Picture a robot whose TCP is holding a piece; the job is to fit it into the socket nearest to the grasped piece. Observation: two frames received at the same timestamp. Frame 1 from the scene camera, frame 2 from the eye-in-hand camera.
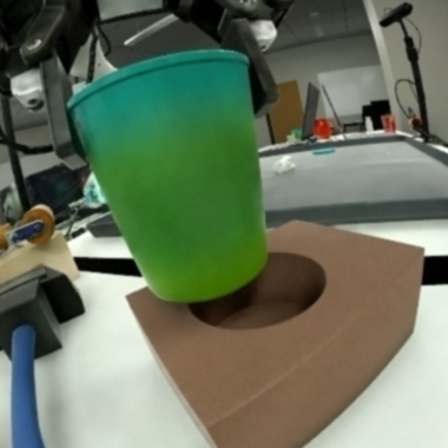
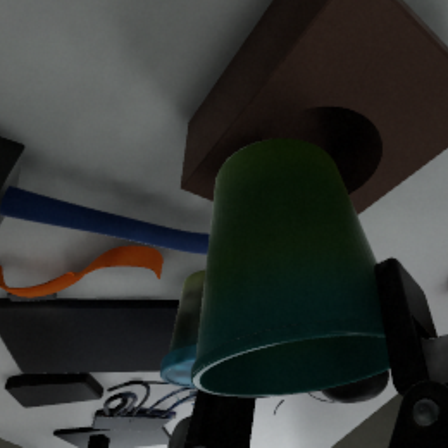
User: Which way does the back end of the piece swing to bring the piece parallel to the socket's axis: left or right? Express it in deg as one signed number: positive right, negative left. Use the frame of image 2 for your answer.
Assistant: -0.9
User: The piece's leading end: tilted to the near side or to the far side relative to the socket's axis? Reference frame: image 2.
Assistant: near side
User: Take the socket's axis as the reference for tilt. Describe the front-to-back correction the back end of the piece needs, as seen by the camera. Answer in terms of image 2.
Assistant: Leaning toward the camera
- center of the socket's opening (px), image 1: (255, 283)
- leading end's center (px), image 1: (207, 266)
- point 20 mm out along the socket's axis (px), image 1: (246, 239)
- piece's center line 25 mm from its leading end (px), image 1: (191, 212)
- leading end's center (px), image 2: (276, 181)
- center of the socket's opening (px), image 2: (318, 161)
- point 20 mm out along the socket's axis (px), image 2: (326, 194)
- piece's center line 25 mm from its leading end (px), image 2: (284, 229)
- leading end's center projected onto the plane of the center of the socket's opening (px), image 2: (275, 166)
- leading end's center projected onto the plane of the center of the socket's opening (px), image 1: (212, 285)
